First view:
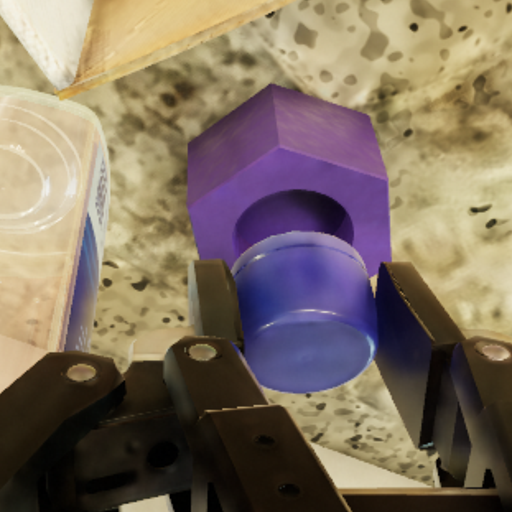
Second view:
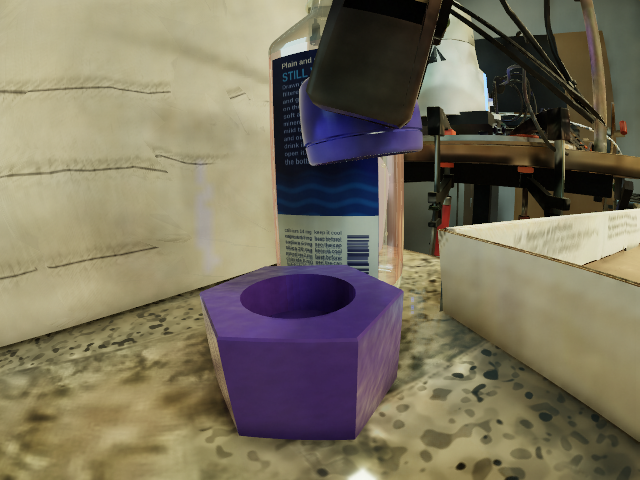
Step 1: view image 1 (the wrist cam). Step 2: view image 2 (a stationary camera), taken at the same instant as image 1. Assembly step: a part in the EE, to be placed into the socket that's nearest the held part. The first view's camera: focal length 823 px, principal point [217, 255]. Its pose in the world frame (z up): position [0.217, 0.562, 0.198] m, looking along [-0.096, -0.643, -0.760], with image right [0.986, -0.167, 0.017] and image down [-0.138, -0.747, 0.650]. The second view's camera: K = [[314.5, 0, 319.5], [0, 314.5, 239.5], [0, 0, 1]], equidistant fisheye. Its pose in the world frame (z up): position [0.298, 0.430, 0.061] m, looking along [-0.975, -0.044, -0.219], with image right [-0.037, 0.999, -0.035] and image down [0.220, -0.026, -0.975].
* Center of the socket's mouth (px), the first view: [292, 238]
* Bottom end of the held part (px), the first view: [296, 276]
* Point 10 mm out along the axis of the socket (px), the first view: [296, 263]
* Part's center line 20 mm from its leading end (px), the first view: [306, 351]
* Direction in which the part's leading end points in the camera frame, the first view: [-0.04, -0.74, 0.68]
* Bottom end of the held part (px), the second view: [366, 157]
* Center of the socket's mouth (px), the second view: [297, 292]
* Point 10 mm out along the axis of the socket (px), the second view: [295, 258]
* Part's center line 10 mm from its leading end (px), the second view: [360, 120]
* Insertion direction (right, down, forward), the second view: [0.03, 0.98, 0.22]
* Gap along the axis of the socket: 36.4 mm
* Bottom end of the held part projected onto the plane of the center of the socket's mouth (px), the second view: [367, 290]
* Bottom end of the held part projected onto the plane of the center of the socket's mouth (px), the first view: [283, 180]
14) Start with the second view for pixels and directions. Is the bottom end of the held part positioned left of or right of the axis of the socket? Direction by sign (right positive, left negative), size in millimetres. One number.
+19.6
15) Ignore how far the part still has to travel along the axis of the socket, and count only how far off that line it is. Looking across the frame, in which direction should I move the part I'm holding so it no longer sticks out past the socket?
To the left.
